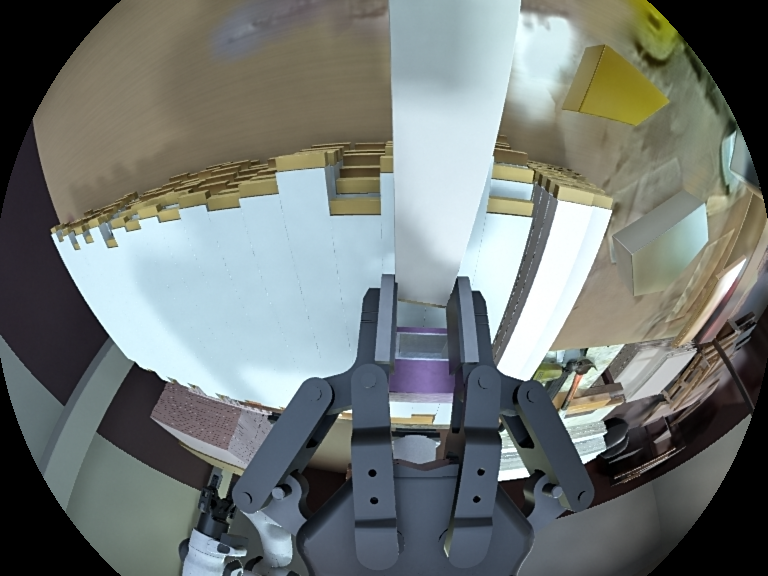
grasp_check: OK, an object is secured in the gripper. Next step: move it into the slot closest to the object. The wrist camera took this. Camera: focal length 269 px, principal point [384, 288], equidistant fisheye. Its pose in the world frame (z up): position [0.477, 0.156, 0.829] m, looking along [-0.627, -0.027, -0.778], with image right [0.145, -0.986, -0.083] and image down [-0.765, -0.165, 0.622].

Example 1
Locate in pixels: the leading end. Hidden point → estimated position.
[421, 300]
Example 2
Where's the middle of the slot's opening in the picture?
[425, 346]
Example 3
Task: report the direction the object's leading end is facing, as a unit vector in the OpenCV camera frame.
[0.04, 0.52, 0.85]
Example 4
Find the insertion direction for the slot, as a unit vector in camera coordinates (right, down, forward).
[0.05, 0.52, 0.86]
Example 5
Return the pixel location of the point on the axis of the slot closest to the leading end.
[429, 330]
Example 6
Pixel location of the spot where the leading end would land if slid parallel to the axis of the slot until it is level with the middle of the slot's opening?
[418, 320]
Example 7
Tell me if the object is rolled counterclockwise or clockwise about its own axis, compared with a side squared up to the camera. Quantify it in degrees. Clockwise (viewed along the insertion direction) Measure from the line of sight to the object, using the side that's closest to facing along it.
0°
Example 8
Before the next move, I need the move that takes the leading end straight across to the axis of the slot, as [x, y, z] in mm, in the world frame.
[-4.4, -4.7, 13.7]
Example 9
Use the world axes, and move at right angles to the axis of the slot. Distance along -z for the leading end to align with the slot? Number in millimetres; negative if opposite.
-14
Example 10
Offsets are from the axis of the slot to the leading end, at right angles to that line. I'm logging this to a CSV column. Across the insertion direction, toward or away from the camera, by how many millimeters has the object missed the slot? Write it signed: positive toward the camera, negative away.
-14
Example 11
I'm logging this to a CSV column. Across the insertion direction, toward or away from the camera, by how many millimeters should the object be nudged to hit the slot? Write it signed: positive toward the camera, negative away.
14
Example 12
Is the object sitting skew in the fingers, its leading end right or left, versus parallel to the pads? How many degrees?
0°
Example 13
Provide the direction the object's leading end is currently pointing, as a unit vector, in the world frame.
[-0.93, -0.15, -0.35]
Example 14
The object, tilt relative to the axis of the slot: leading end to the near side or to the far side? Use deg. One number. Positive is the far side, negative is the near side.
0
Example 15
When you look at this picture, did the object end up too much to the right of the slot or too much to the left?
left
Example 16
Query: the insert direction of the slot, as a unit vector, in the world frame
[-0.92, -0.15, -0.35]
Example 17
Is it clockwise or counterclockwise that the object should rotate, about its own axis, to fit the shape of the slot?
Counterclockwise
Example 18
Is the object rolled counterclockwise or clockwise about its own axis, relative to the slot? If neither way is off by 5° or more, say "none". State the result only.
Clockwise
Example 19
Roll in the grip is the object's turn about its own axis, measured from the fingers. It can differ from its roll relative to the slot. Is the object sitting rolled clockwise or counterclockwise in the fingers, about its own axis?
Clockwise
